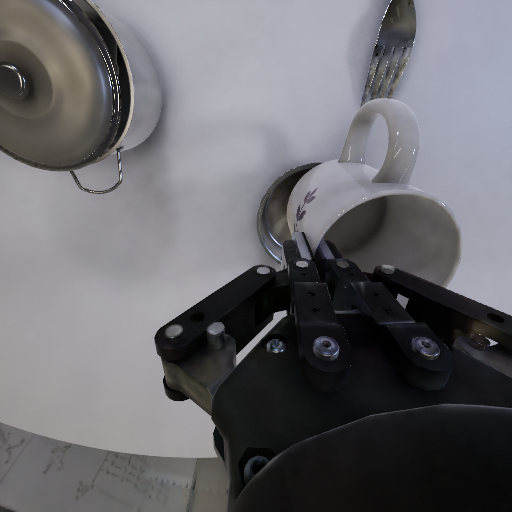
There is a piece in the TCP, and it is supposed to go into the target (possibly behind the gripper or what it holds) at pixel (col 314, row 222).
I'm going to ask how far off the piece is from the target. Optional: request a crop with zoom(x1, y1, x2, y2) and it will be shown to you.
zoom(200, 40, 500, 340)
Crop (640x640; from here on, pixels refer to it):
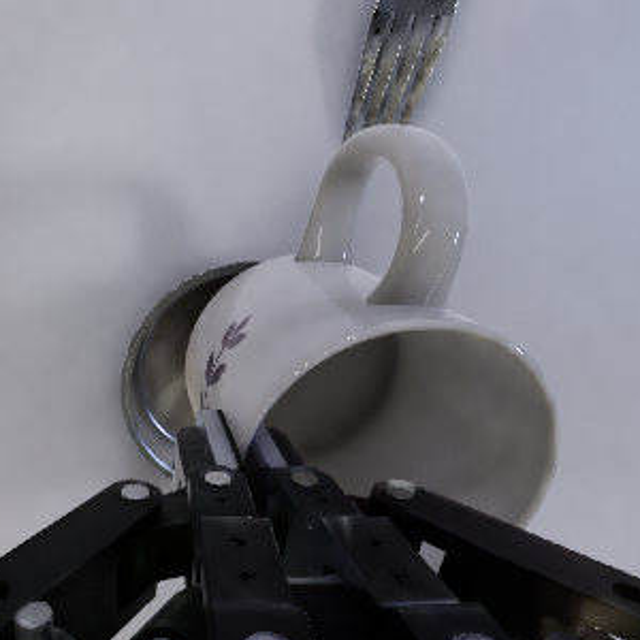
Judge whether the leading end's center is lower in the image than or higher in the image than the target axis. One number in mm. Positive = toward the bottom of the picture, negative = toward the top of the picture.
-10.8
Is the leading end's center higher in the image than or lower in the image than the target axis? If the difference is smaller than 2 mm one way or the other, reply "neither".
Higher
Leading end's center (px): [289, 363]
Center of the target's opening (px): [243, 389]
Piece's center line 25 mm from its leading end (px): [308, 385]
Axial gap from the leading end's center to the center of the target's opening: 0.5 mm
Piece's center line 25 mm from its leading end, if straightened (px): [308, 385]
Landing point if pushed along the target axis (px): [289, 363]
